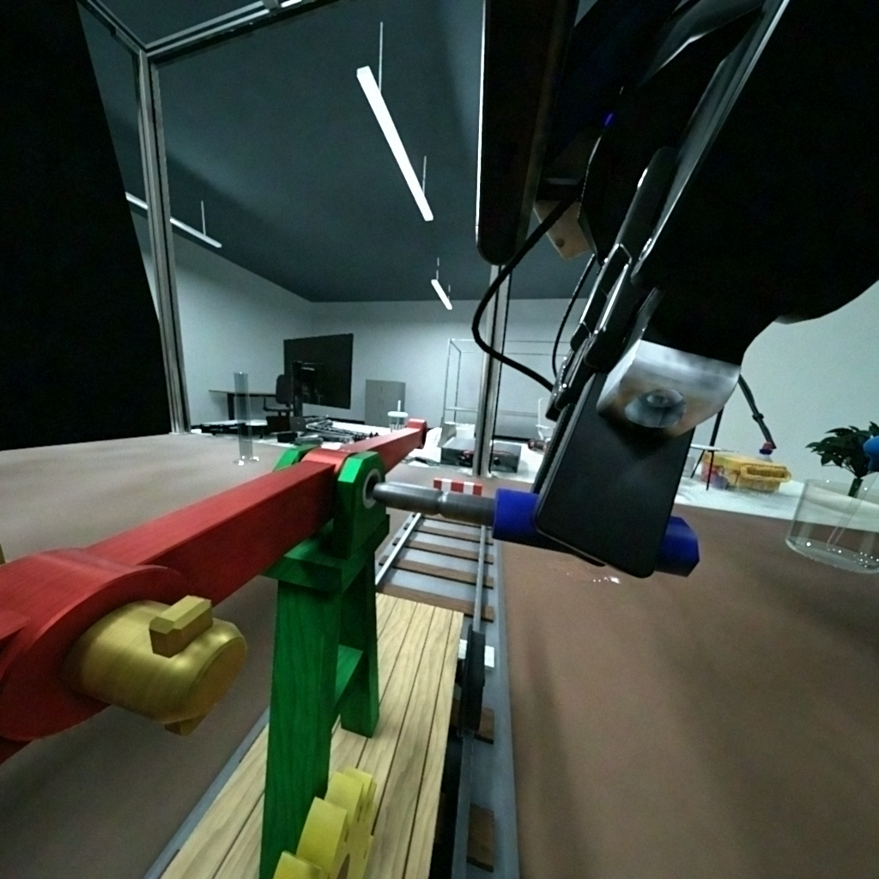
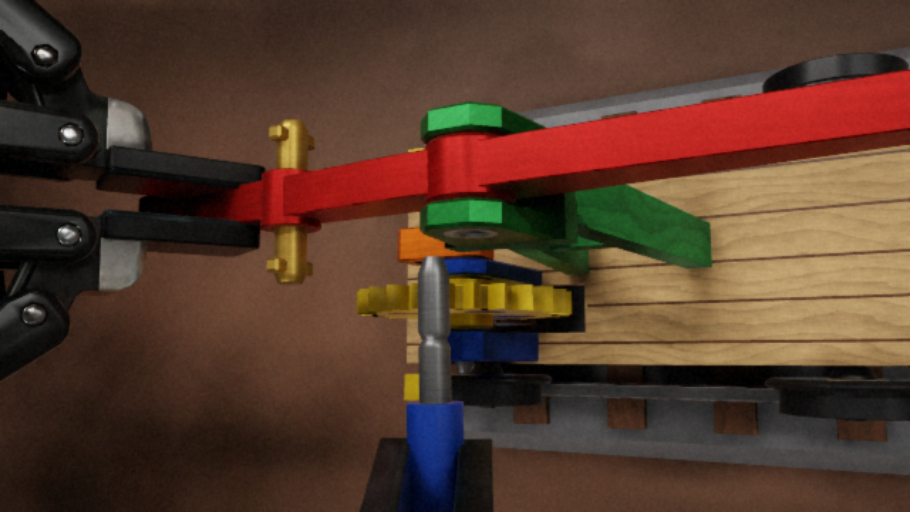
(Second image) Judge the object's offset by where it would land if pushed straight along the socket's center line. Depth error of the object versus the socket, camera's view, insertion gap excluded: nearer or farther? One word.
farther
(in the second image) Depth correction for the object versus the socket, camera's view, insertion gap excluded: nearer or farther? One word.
nearer
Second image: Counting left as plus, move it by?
-8.2 mm
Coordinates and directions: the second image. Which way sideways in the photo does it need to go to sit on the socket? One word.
right
